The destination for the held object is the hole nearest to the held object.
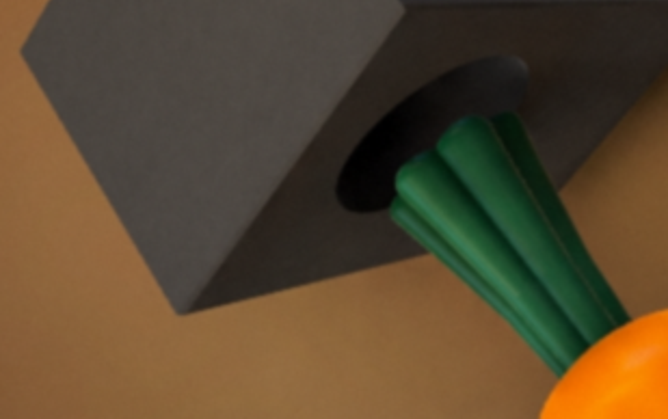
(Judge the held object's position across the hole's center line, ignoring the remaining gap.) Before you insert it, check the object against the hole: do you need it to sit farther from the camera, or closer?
Farther
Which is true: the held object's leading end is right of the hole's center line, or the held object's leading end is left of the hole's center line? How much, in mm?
Left, 0.3 mm
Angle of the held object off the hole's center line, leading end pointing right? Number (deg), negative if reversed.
-1
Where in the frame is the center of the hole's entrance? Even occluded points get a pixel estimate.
[435, 136]
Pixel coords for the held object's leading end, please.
[447, 155]
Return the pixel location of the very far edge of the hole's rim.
[460, 169]
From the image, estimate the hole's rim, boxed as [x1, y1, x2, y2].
[336, 55, 528, 212]
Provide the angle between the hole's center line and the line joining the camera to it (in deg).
67°
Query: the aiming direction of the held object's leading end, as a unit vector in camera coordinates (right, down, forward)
[-0.60, -0.68, 0.43]
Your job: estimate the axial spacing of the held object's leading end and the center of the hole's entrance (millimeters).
4.0 mm
